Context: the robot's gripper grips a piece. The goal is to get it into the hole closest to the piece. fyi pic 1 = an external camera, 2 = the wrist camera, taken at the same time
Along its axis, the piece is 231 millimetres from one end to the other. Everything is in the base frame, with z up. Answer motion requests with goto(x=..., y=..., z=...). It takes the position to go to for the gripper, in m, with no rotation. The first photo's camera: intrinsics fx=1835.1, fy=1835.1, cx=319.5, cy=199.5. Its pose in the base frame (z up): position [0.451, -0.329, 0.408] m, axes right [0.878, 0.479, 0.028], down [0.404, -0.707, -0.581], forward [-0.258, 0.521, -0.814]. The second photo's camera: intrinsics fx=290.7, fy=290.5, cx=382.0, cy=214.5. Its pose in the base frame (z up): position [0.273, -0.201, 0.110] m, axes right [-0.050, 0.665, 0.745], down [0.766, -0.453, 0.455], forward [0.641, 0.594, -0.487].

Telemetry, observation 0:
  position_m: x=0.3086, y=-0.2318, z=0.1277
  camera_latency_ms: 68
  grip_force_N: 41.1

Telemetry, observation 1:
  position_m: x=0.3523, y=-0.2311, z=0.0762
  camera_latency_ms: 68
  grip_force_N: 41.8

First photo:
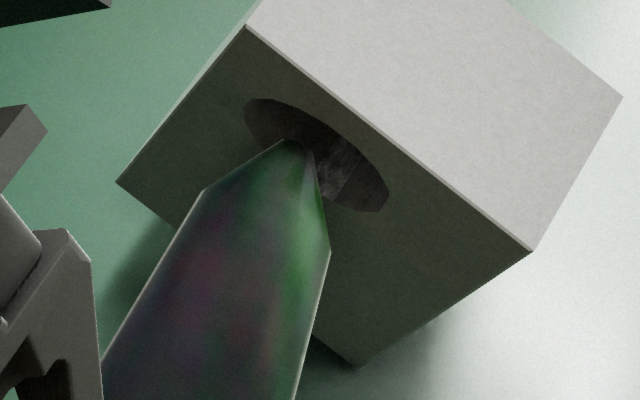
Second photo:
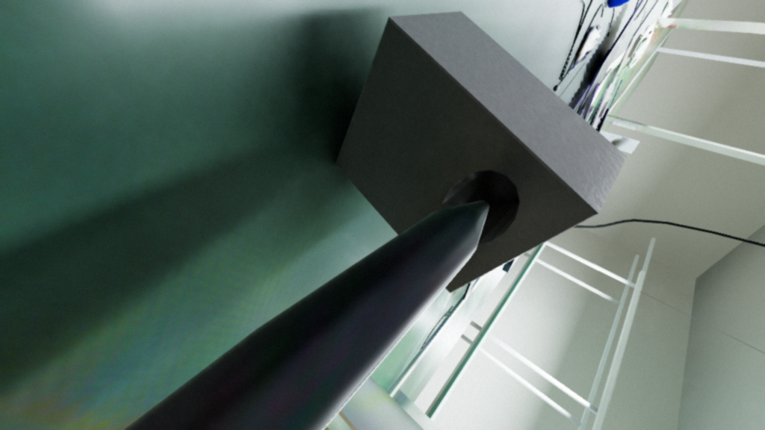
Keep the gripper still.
goto(x=0.3523, y=-0.2311, z=0.0762)

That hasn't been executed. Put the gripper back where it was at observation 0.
goto(x=0.3086, y=-0.2318, z=0.1277)

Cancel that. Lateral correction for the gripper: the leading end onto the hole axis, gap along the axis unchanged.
goto(x=0.3562, y=-0.2311, z=0.0739)
